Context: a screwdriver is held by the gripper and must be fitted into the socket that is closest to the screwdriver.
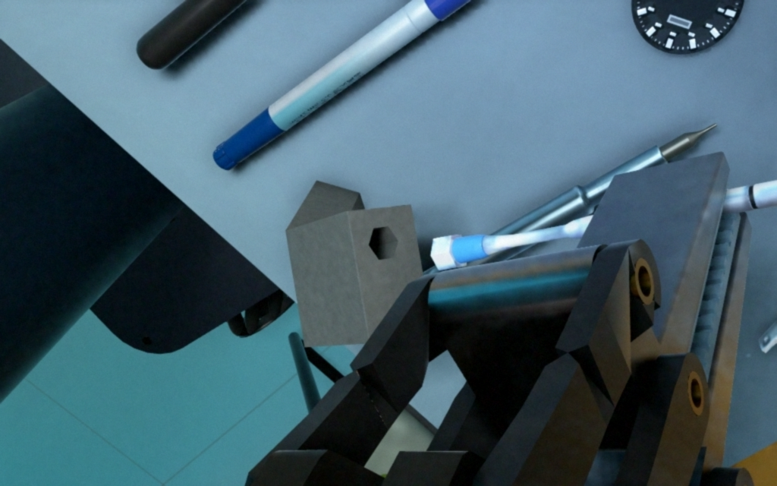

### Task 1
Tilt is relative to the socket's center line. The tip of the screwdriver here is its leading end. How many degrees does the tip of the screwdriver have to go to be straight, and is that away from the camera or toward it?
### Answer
16°, away from the camera

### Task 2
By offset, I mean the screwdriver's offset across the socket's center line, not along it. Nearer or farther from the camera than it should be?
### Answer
farther

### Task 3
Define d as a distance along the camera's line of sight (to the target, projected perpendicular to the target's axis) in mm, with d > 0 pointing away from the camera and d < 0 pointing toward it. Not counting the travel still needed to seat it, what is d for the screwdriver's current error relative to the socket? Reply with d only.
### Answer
1.5

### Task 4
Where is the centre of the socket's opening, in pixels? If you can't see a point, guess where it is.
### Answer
(383, 243)

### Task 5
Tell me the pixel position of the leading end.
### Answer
(440, 254)

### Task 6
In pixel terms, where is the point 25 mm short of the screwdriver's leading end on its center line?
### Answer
(523, 238)

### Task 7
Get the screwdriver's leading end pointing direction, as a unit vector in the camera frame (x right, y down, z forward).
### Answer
[-0.77, 0.16, 0.62]

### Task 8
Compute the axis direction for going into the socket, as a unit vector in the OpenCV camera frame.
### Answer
[-0.56, 0.13, 0.81]

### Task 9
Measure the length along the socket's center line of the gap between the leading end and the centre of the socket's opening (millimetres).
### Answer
22.0

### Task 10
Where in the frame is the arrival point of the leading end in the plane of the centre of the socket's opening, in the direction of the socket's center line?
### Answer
(392, 263)

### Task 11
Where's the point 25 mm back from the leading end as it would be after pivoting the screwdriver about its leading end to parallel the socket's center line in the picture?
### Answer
(505, 241)
